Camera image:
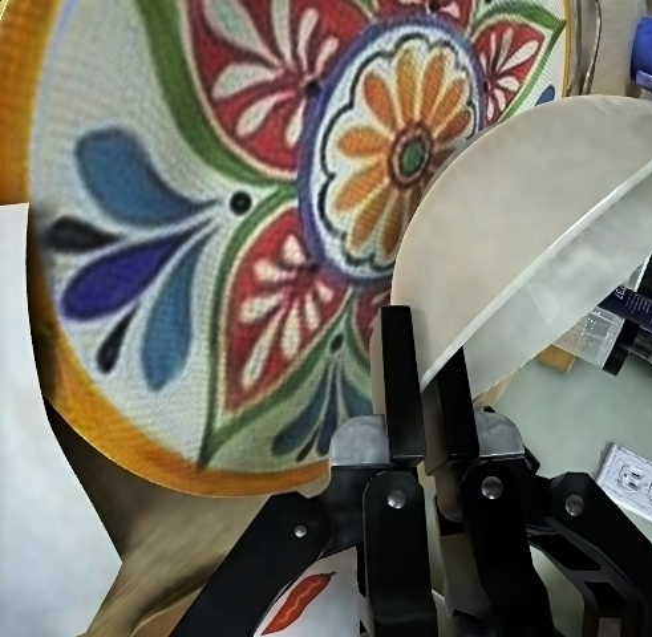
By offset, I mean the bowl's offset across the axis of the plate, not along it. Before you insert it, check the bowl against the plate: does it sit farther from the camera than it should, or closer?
Farther

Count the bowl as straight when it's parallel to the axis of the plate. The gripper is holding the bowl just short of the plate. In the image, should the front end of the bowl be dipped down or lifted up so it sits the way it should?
down

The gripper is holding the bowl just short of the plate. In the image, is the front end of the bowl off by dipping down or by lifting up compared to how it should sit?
up
